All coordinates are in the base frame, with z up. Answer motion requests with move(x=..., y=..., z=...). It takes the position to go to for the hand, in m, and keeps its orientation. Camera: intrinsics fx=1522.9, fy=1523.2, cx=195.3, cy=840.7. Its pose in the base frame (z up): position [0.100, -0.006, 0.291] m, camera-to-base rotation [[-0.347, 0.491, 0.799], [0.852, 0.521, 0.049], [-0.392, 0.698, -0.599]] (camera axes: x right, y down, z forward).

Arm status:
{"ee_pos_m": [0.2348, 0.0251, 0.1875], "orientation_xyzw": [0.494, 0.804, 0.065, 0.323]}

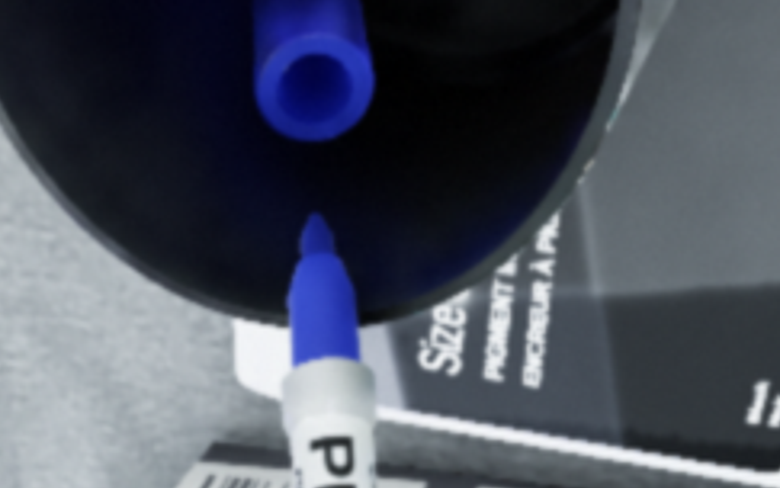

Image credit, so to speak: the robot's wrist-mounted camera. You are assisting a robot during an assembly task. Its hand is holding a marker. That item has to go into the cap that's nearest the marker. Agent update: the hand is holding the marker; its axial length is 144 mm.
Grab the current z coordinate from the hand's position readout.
0.1875
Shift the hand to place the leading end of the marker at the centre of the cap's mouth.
move(x=0.2341, y=0.0148, z=0.1633)
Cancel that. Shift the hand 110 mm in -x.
move(x=0.1248, y=0.0251, z=0.1875)
